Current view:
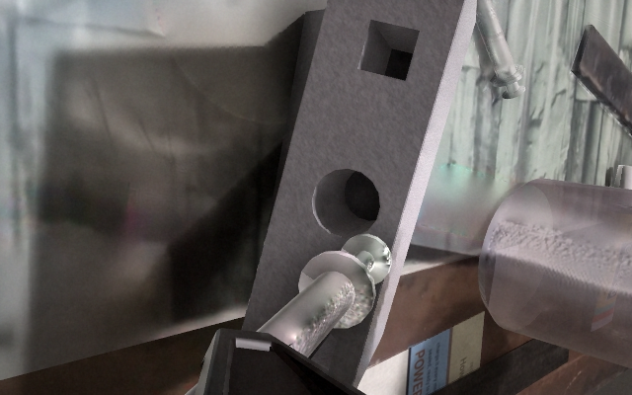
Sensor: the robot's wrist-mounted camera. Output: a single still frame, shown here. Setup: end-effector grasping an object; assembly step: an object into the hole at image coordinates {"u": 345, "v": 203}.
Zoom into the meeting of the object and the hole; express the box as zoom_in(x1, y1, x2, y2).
zoom_in(230, 80, 520, 370)
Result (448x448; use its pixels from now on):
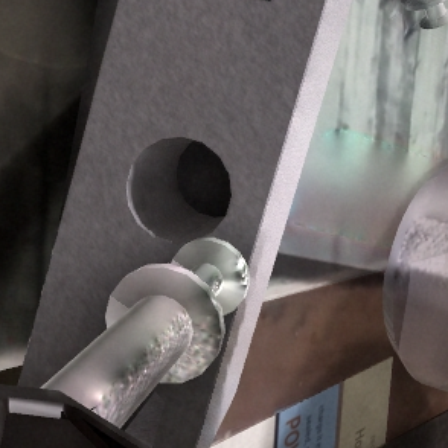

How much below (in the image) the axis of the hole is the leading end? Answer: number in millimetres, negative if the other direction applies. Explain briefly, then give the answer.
Leading end at (210, 275), hole at (177, 190)
Gap along the axis ≈ 5.1 mm
Pushed straight in, it lands at (217, 269)
Its miss has a component of 77.3 px toward the bottom of the picture
Scale that way ≈ 7.63 px/mm
Offset = 77.3 / 7.63 = 10.1 mm
=> 10.1

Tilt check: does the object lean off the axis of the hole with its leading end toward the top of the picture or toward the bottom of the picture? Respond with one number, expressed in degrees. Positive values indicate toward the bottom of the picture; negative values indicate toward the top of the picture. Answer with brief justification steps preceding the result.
Leading end at (210, 275)
30 mm back along its center line: (123, 365)
If it were straight, that would be at (156, 330)
The difference has a component of 38.7 px toward the bottom of the picture
At about 10.53 px/mm, that's 38.7 / 10.53 = 3.7 mm
Its rear end leans asin(3.7 / 30) = 7° that way, so its leading end points toward the top of the picture
=> -7

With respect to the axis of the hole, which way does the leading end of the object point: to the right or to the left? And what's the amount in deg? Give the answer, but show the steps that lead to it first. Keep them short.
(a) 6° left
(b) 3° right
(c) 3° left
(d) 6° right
Leading end at (210, 275)
30 mm back along its center line: (123, 365)
If it were straight, that would be at (156, 330)
The difference has a component of 34.5 px to the left
At about 10.4 px/mm, that's 34.5 / 10.4 = 3.3 mm
Its rear end leans asin(3.3 / 30) = 6° that way, so its leading end points to the right
=> d
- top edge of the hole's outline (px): (178, 136)
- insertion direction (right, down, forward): [0.25, -0.07, 0.97]
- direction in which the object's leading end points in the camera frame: [0.35, -0.19, 0.92]
